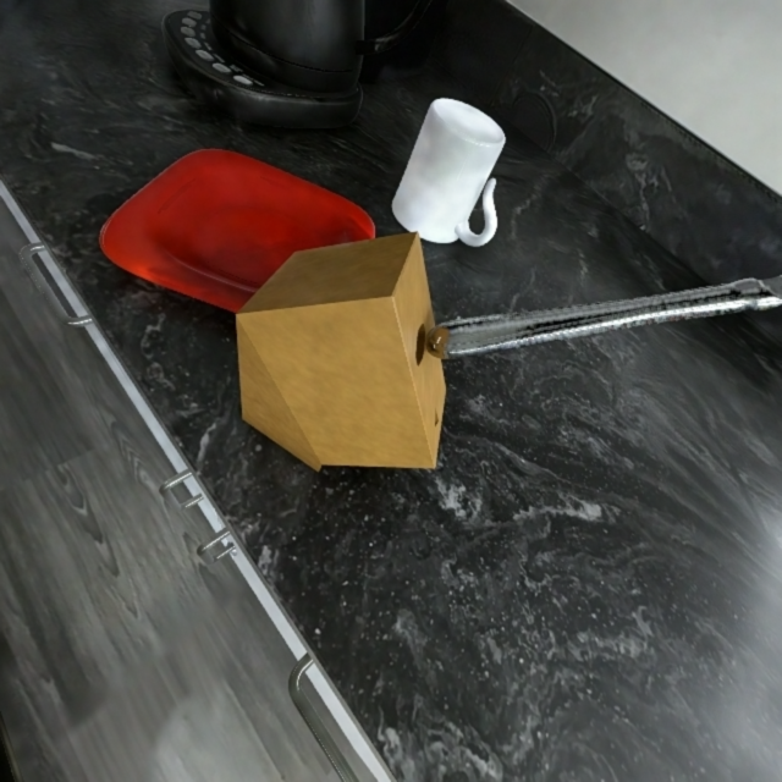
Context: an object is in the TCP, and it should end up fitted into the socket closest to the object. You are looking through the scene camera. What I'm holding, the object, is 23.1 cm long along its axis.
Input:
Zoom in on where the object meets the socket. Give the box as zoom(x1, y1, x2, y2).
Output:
zoom(330, 230, 570, 470)
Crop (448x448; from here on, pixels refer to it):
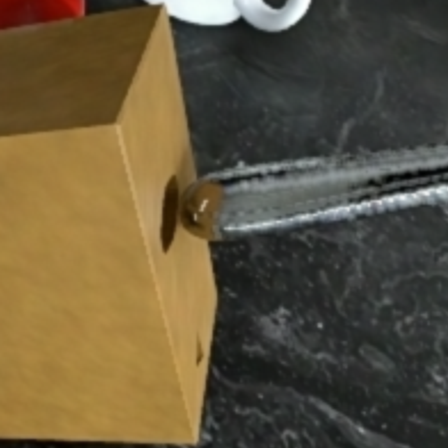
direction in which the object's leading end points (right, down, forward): [-0.97, 0.12, 0.23]
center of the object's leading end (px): x=178, y=211
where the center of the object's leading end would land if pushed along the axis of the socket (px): x=176, y=211
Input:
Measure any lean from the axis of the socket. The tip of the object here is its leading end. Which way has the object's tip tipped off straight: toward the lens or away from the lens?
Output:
Toward the lens, by 5°.
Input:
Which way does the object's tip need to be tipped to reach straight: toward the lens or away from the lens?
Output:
Away from the lens, by 5°.
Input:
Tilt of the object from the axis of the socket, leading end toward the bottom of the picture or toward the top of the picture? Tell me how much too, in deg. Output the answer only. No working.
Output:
5° down
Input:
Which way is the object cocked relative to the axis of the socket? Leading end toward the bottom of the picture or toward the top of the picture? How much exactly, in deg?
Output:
5° down
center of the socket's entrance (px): x=169, y=212
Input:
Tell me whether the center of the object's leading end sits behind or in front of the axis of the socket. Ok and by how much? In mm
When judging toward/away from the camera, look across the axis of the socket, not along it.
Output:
Unclear from this view: probably between 0 mm and 10 mm behind. A closer look or another angle would help.
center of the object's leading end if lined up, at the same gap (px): x=171, y=212
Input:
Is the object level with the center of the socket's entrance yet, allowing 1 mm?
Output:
yes
